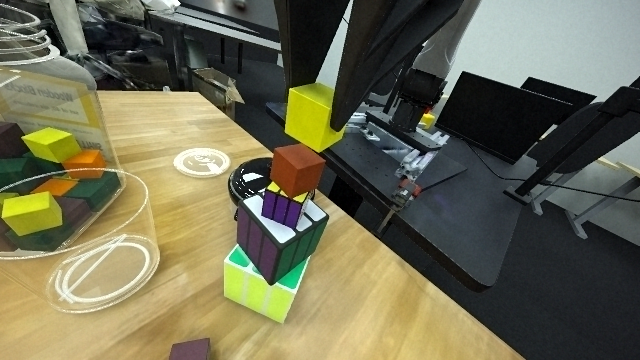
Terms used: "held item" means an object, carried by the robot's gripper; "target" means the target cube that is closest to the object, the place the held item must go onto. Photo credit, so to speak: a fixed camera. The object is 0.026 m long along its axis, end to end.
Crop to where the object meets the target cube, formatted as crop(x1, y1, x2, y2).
crop(240, 70, 380, 210)
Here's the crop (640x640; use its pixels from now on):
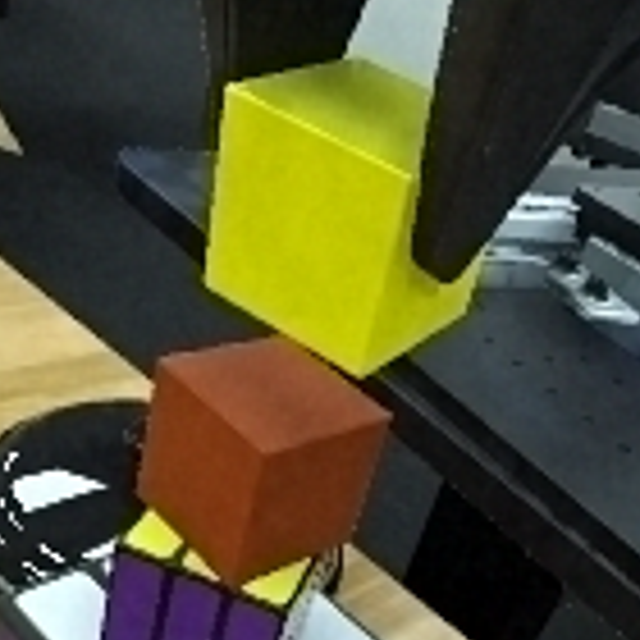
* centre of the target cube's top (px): (277, 386)
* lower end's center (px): (338, 301)
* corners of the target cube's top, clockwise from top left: (154, 356), (287, 332), (395, 415), (266, 453)
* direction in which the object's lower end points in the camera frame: [-0.21, 0.72, 0.66]
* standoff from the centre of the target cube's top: 17.9 mm
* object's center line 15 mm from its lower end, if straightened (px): (369, 192)
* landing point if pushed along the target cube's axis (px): (307, 413)
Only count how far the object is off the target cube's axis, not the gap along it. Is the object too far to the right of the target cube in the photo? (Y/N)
Y
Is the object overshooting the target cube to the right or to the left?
right
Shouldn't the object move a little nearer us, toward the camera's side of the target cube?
No
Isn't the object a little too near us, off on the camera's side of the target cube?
Yes
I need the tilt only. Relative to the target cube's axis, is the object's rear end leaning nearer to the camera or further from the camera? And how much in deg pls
6 deg nearer
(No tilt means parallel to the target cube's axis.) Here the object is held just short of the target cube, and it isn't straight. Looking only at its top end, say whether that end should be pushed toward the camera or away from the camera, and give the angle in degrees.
Away from the camera, 6°
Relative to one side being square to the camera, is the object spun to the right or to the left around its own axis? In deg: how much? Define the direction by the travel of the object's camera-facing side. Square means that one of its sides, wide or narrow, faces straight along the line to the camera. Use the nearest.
30 deg left
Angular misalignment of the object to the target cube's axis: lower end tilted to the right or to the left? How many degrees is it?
3 deg right
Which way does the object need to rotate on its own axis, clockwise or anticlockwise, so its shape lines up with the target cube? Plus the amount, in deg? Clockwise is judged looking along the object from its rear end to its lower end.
11 deg clockwise
